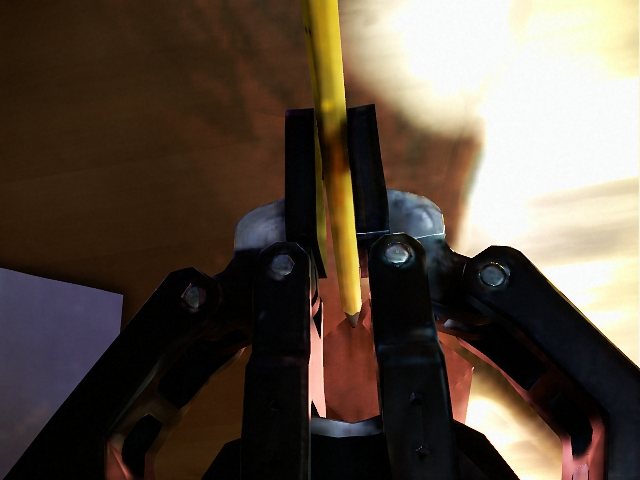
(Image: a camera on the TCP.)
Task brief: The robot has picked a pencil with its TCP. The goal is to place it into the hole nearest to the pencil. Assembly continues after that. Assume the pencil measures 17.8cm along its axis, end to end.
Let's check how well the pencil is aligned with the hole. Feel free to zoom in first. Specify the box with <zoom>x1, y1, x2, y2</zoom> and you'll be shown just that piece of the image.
<zoom>280, 250, 420, 390</zoom>
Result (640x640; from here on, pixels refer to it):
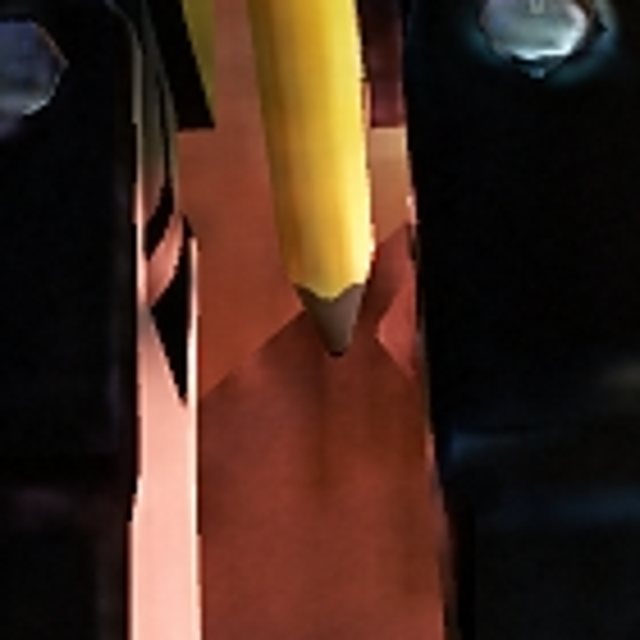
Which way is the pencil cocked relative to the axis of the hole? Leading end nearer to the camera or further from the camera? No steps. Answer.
further
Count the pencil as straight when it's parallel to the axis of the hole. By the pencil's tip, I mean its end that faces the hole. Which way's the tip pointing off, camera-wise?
Away from the camera.
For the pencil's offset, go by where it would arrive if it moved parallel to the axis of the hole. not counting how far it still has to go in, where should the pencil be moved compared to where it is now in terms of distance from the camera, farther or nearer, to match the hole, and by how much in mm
farther, 1.9 mm
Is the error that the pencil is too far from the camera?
No
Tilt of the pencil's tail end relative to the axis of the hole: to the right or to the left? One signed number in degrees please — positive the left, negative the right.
-1
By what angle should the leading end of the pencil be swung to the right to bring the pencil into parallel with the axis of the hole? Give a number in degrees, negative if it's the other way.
1
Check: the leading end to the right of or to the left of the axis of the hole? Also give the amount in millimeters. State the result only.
left, 9.6 mm
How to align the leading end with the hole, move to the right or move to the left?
right
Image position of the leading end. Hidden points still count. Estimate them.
(336, 350)
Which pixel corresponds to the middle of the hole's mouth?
(447, 328)
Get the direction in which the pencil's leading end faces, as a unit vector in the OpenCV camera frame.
[0.10, 0.59, 0.80]
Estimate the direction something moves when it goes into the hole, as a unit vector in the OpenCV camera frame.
[0.12, 0.65, 0.75]
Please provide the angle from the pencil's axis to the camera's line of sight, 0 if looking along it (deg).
28°
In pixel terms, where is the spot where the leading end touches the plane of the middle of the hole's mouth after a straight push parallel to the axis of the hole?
(338, 357)
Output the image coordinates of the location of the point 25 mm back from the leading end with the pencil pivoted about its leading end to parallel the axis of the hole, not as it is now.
(313, 177)
